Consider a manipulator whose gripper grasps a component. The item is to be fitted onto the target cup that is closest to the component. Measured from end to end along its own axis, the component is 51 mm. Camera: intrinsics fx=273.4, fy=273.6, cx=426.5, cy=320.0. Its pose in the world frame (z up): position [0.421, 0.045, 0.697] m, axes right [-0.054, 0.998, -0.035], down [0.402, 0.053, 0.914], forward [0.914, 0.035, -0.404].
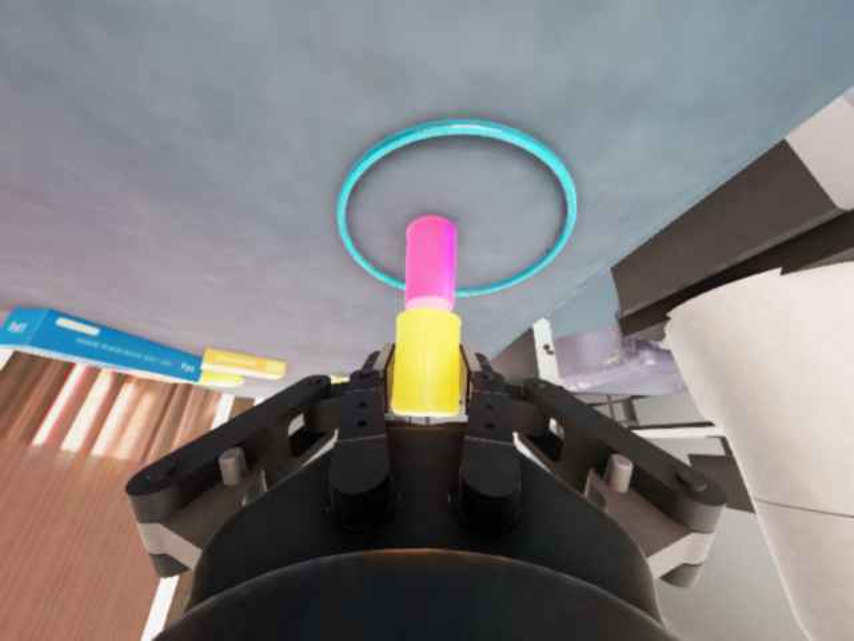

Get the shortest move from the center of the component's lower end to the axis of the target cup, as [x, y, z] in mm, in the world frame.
[-4.7, -0.1, 0.0]
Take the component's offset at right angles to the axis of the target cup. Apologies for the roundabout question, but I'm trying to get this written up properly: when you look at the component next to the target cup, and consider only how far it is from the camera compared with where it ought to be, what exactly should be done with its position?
Move it closer to the camera
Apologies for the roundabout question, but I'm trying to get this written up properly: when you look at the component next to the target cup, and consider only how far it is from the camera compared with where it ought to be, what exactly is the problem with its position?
It's too far from the camera
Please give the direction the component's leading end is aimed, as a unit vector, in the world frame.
[-0.02, 0.00, -1.00]
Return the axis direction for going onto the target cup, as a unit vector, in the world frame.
[0.00, 0.00, -1.00]
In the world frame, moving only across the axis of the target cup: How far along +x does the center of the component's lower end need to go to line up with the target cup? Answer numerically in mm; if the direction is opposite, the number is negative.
-5
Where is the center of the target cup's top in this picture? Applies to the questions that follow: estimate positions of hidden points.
(429, 308)
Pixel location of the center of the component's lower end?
(428, 321)
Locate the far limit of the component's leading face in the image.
(428, 332)
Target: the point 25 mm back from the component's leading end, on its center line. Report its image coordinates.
(426, 363)
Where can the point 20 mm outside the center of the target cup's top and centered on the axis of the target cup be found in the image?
(428, 341)
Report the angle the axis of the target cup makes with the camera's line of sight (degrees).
64
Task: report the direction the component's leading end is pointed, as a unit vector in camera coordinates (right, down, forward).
[0.04, -0.92, 0.39]
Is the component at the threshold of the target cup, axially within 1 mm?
no
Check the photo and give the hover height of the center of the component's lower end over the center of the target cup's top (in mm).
6
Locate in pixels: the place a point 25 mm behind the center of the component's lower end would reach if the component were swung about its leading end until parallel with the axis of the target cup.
(427, 363)
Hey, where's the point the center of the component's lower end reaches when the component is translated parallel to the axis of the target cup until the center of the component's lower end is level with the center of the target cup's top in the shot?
(428, 312)
